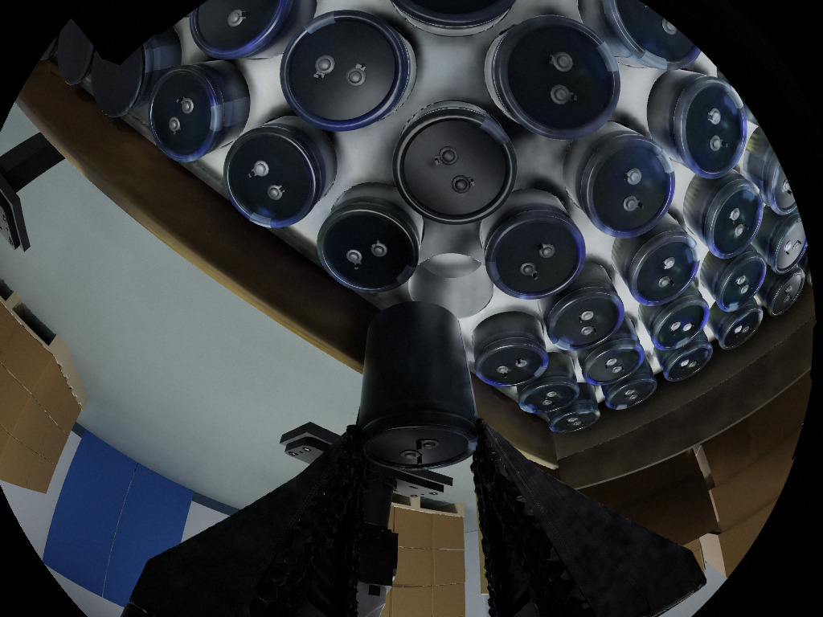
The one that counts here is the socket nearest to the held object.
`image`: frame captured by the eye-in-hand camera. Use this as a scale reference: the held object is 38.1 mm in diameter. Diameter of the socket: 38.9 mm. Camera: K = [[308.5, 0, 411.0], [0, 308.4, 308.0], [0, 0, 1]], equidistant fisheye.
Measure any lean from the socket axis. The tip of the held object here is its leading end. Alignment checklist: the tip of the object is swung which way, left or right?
left
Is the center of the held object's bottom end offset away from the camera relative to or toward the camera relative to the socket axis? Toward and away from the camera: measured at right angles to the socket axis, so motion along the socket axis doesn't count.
away
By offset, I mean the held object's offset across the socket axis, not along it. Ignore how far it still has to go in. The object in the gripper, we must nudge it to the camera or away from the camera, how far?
To the camera, 2.4 mm.
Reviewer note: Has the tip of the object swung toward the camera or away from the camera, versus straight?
The tip has swung 2° away from the camera.
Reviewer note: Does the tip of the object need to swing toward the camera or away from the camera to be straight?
The tip needs to swing 2° toward the camera.
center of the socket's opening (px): (451,289)
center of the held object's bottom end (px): (414,335)
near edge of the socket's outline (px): (455,253)
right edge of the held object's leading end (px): (461,334)
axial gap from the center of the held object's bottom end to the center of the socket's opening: 27.6 mm
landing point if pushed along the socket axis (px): (420,291)
